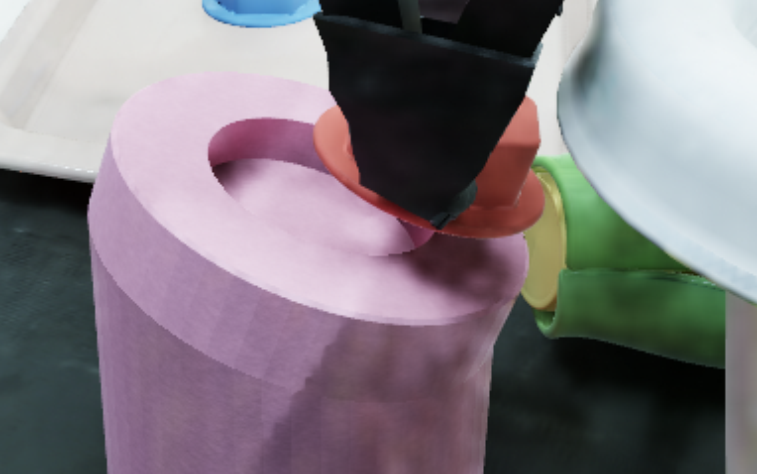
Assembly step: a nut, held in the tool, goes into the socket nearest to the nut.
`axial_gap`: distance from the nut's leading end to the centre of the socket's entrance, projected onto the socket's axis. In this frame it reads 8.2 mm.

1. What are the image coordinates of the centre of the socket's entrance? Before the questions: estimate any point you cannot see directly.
[322, 182]
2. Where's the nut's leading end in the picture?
[425, 171]
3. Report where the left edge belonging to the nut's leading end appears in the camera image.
[313, 129]
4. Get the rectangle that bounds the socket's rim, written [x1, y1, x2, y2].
[207, 117, 436, 254]
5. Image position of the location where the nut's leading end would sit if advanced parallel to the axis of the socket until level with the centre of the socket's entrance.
[406, 217]
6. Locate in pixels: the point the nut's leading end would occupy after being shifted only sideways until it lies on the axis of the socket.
[340, 136]
